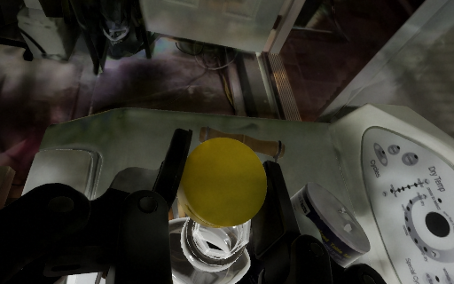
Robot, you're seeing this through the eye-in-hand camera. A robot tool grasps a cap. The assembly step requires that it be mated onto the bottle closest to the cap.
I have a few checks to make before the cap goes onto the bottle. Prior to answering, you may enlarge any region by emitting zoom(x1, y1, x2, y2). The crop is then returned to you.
zoom(100, 100, 270, 270)
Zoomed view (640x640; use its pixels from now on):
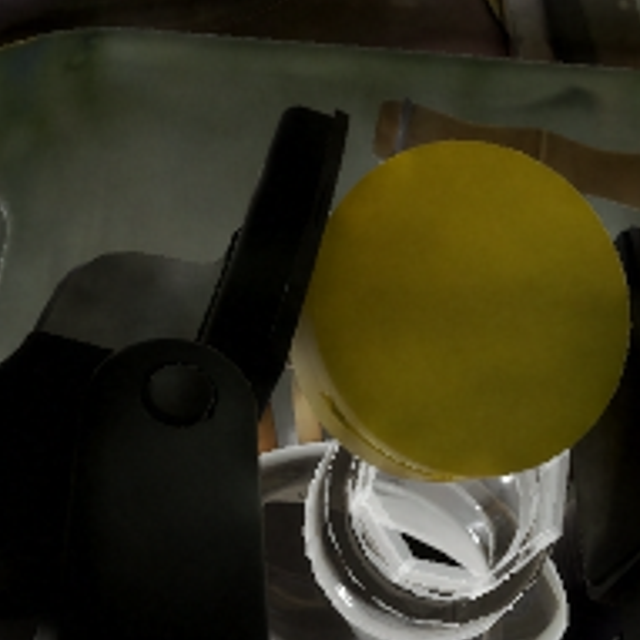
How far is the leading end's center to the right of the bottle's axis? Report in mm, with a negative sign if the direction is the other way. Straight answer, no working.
-9
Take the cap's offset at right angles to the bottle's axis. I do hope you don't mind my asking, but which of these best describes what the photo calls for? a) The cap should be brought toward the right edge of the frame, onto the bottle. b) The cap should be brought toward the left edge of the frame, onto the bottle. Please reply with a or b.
a
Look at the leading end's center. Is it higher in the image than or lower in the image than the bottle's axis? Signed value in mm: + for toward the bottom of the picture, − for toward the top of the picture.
-10
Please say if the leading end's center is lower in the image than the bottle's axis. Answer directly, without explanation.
No
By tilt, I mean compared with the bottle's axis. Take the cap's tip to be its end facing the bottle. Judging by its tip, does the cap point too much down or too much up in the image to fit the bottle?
up
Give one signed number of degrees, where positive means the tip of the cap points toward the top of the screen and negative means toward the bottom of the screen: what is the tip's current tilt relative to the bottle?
11
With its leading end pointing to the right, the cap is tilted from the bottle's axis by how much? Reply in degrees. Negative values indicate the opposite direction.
-6
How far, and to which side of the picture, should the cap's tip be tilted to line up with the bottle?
6° to the right
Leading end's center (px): (436,324)
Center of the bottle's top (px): (469,469)
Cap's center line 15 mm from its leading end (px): (479,300)
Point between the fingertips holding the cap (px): (459,223)
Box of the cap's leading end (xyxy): [287, 181, 572, 481]
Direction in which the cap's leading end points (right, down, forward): [-0.33, 0.32, 0.89]
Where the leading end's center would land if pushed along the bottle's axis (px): (401,388)
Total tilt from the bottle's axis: 12 deg
